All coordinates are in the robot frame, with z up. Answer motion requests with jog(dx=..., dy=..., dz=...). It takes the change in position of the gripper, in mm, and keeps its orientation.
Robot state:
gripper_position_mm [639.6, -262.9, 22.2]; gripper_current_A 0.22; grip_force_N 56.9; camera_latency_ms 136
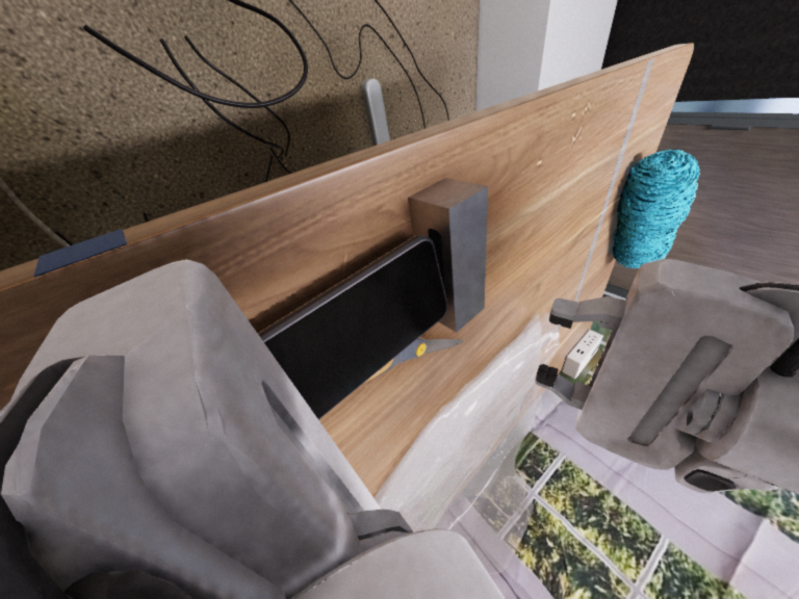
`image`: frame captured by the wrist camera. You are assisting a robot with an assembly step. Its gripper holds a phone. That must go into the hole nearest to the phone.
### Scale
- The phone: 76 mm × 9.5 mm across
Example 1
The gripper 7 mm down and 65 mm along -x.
jog(dx=-65.0, dy=0.0, dz=-7.0)

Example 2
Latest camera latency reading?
136 ms
